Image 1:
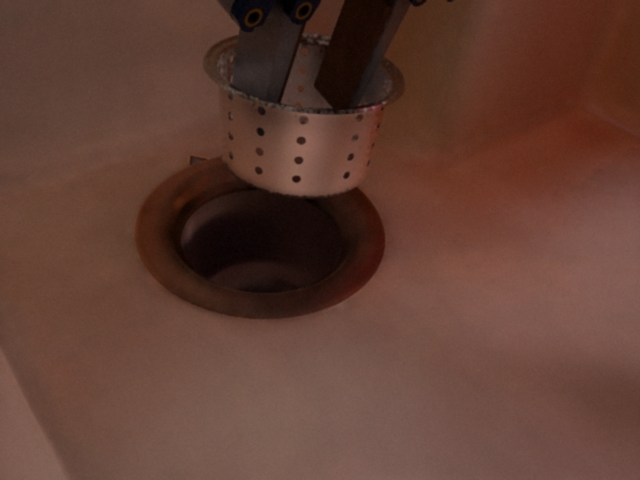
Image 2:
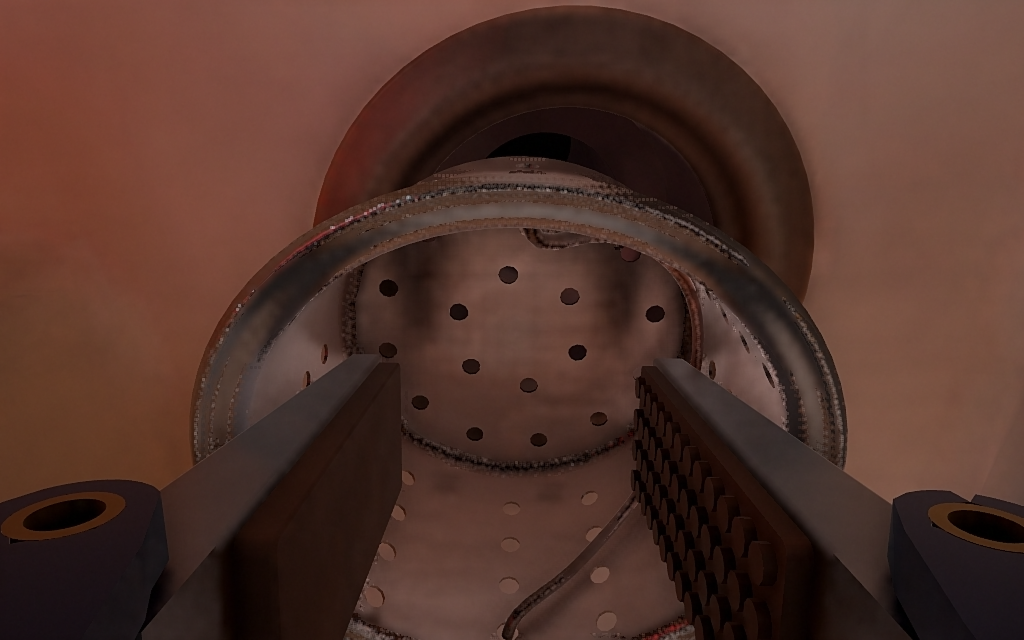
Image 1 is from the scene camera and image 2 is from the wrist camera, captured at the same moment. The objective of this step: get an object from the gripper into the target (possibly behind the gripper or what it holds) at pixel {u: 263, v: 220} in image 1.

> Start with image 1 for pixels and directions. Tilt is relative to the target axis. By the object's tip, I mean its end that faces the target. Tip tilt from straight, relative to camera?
4.7° toward the camera.

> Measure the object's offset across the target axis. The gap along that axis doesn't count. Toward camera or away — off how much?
4.9 mm away from the camera.

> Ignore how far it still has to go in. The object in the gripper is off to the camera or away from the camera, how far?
Away from the camera, 4.9 mm.

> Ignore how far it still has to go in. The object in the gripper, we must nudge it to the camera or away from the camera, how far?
To the camera, 4.9 mm.

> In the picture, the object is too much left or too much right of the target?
Too much right

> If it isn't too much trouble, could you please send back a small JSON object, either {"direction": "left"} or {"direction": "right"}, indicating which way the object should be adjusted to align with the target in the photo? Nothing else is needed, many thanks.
{"direction": "left"}

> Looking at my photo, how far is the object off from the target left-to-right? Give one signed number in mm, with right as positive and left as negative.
+12.1 mm
